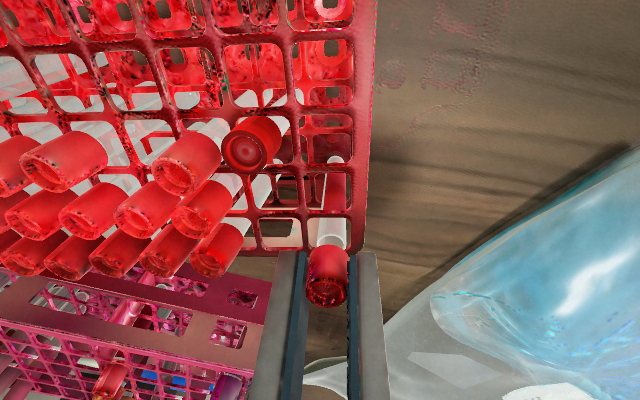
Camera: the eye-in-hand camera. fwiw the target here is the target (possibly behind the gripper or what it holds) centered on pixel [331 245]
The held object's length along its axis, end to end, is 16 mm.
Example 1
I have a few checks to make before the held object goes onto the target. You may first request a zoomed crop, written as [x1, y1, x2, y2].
[290, 190, 400, 300]
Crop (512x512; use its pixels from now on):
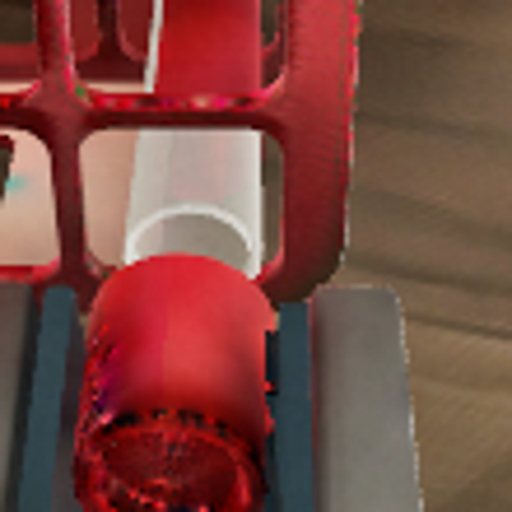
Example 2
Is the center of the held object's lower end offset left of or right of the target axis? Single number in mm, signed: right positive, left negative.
-1
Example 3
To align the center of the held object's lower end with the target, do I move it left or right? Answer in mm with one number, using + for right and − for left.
1
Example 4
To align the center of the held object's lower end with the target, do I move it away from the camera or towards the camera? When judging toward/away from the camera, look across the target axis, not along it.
towards
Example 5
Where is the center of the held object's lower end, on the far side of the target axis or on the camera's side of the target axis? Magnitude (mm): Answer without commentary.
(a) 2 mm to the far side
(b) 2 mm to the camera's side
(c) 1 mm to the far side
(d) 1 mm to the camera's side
a
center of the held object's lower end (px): [182, 320]
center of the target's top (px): [192, 258]
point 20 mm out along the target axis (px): [182, 458]
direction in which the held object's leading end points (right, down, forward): [0.08, -0.53, 0.85]
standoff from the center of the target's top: 5 mm
